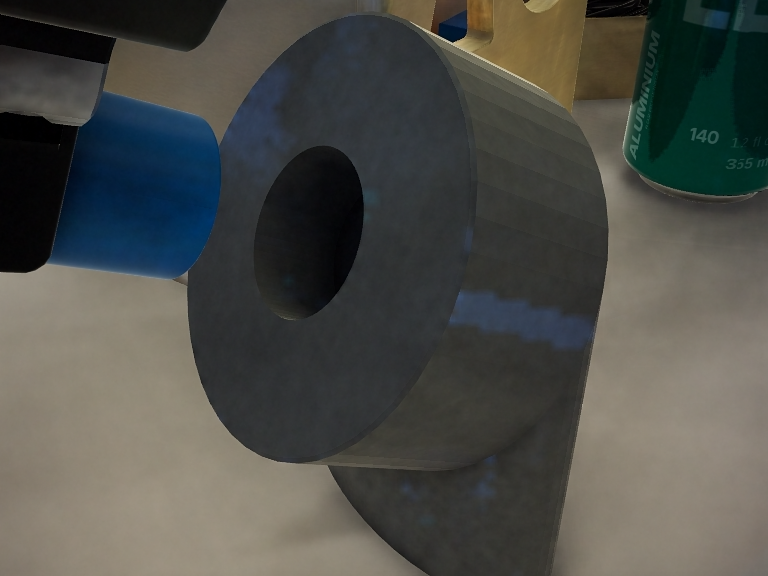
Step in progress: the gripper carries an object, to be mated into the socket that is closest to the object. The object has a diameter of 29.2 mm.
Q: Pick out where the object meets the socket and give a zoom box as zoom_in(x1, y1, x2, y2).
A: zoom_in(10, 0, 460, 450)
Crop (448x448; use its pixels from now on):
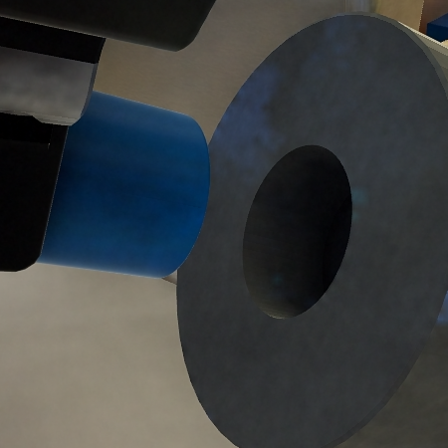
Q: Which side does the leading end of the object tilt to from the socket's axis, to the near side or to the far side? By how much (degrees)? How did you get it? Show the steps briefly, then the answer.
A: Leading end at [169, 196]
10 mm back along its center line: [115, 186]
If it were straight, that would be at [117, 182]
The difference has a component of 0.7 px to the far side
At about 2.55 px/mm, that's 0.7 / 2.55 = 0.3 mm
Its tail end leans asin(0.3 / 10) = 2° that way, so its leading end points to the near side
Answer: near side, 2 deg
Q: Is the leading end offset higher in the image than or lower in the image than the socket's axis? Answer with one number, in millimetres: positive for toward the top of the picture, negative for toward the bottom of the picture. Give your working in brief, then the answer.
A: Leading end at [169, 196], socket at [293, 231]
Gap along the axis ≈ 28.8 mm
Pushed straight in, it lands at [298, 230]
Its miss has a component of 1.5 px toward the top of the picture
Scale that way ≈ 5.06 px/mm
Offset = 1.5 / 5.06 = 0.3 mm
Answer: 0.3
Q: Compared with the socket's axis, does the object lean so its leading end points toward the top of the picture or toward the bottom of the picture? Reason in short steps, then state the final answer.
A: Leading end at [169, 196]
10 mm back along its center line: [115, 186]
If it were straight, that would be at [117, 182]
The difference has a component of 3.6 px toward the bottom of the picture
At about 5.91 px/mm, that's 3.6 / 5.91 = 0.6 mm
Its tail end leans asin(0.6 / 10) = 3° that way, so its leading end points toward the top of the picture
Answer: up
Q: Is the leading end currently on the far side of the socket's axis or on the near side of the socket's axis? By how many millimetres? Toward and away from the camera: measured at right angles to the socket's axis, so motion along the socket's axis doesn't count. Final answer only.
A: near side, 1.5 mm
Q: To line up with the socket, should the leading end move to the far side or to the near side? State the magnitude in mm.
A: far side, 1.5 mm
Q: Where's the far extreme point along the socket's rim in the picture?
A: [247, 218]
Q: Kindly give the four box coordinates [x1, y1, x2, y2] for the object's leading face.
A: [132, 114, 211, 278]
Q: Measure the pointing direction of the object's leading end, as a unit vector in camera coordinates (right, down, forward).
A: [0.77, 0.12, 0.63]
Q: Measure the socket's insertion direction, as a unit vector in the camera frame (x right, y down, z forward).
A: [0.73, 0.17, 0.66]
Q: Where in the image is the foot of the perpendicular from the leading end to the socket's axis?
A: [165, 197]
